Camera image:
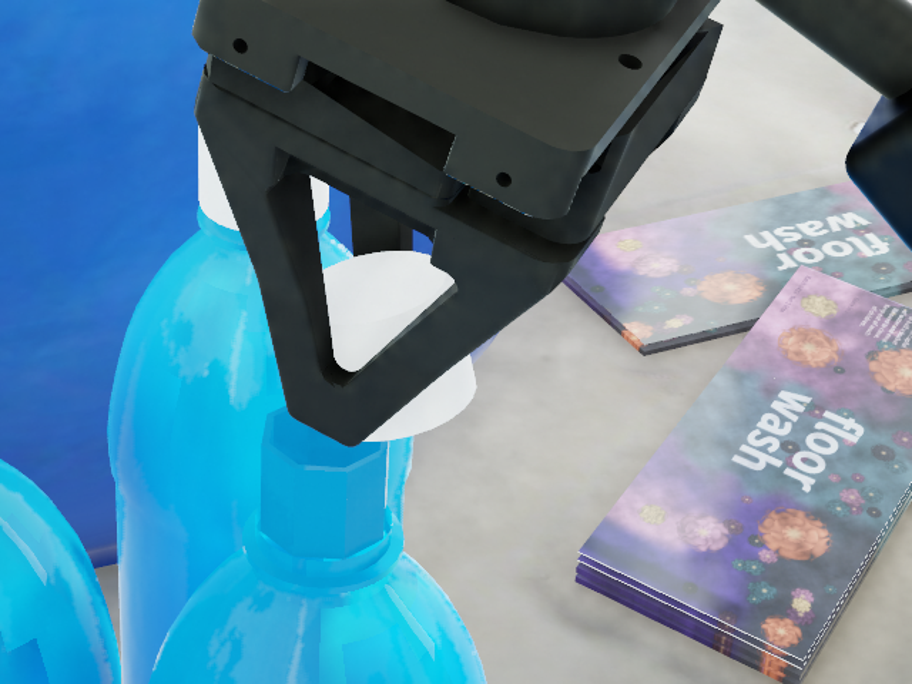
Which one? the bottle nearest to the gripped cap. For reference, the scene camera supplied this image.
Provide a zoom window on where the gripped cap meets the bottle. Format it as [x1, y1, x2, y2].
[100, 110, 600, 610]
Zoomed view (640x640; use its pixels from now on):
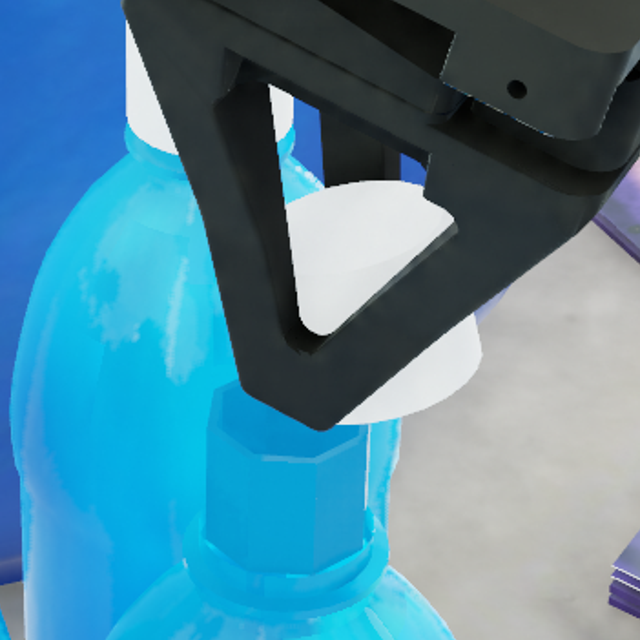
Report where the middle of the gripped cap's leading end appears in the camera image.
(379, 369)
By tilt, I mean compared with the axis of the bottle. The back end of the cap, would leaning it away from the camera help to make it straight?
No
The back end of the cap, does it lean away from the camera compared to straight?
Yes
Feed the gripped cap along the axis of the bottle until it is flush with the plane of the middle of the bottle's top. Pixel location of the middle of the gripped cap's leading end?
(377, 406)
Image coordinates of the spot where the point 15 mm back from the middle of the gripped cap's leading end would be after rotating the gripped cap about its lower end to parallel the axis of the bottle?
(383, 284)
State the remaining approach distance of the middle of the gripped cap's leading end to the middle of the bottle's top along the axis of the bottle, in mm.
6.7 mm
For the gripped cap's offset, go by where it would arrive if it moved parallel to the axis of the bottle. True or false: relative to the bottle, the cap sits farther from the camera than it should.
True
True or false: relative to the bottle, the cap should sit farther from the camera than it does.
False
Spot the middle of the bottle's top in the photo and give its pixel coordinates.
(290, 414)
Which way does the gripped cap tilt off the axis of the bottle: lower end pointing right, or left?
Right
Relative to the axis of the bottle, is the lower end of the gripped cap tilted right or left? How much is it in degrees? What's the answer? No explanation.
14° right
